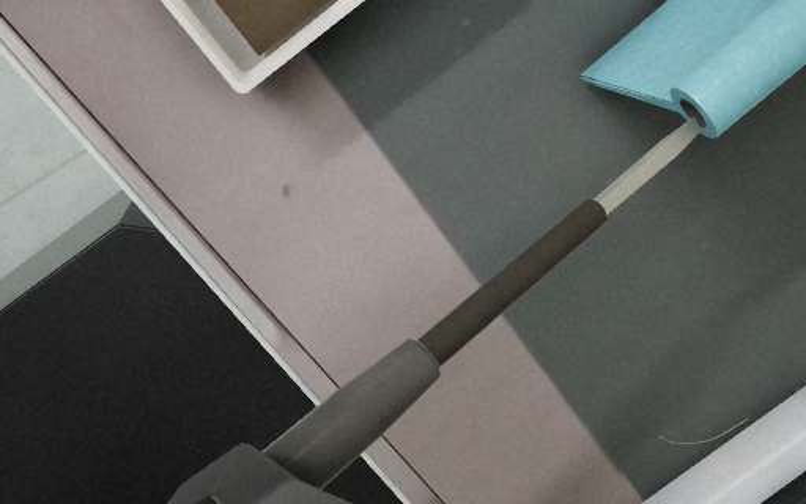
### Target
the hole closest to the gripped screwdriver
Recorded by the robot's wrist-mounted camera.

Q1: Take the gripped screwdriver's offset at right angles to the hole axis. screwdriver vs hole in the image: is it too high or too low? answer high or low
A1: low
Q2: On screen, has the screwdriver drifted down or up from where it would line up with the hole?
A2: Down
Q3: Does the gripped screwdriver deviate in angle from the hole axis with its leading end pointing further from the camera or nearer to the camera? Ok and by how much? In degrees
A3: 17° further
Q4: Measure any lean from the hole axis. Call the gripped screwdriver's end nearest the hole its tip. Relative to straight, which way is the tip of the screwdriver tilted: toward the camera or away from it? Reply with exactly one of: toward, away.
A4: away
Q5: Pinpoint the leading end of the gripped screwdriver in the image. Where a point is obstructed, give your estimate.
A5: [697, 124]
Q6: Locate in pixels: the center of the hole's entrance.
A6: [692, 113]
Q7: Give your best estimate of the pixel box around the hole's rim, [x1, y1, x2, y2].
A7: [680, 99, 705, 126]
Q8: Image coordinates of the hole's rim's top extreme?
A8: [681, 100]
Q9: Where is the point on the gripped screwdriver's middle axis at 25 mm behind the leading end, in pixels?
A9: [609, 198]
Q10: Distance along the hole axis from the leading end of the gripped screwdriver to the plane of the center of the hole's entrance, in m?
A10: 0.001 m
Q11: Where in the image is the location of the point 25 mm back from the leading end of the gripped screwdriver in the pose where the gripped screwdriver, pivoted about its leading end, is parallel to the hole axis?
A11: [600, 204]
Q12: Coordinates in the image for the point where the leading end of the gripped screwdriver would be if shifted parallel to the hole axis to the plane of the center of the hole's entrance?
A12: [700, 121]
